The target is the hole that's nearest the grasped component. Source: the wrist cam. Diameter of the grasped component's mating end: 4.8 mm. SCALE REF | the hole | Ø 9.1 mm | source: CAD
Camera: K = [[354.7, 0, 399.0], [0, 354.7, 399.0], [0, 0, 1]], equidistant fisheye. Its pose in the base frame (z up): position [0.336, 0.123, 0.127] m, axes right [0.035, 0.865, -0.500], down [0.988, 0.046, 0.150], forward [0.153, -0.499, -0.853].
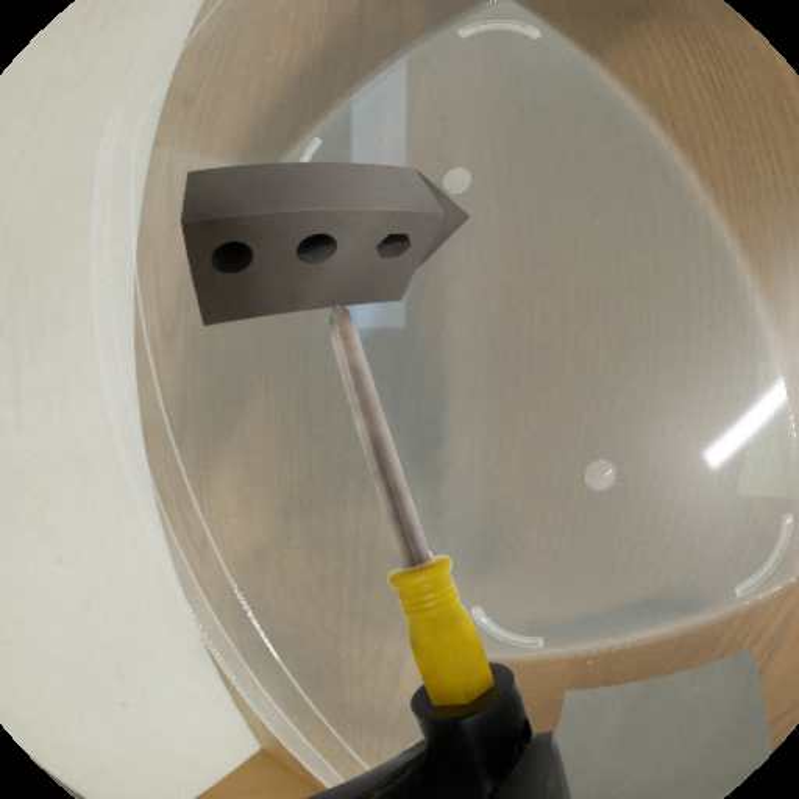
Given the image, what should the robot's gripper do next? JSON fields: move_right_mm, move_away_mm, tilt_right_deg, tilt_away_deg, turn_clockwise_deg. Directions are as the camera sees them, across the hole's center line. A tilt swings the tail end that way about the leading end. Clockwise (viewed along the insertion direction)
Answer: {"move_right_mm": -0.4, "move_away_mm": 1.5, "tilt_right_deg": 1, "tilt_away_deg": -1, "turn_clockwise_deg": 0}

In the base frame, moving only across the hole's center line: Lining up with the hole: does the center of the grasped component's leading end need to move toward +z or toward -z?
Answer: -z

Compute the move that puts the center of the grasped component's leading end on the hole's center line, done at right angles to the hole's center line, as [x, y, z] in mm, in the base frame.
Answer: [0.8, -1.0, -1.0]

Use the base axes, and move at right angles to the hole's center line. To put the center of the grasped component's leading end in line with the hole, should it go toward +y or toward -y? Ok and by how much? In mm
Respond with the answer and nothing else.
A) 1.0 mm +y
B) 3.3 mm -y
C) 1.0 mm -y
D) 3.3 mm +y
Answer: C
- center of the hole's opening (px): (316, 249)
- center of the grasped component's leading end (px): (334, 301)
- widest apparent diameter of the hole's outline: 42 px
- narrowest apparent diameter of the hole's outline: 29 px
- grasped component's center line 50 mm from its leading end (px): (421, 574)
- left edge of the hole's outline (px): (297, 255)
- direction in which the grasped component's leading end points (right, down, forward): [-0.31, -0.90, 0.31]
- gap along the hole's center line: 16.7 mm
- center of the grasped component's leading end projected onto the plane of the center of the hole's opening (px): (317, 244)
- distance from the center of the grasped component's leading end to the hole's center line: 1.6 mm
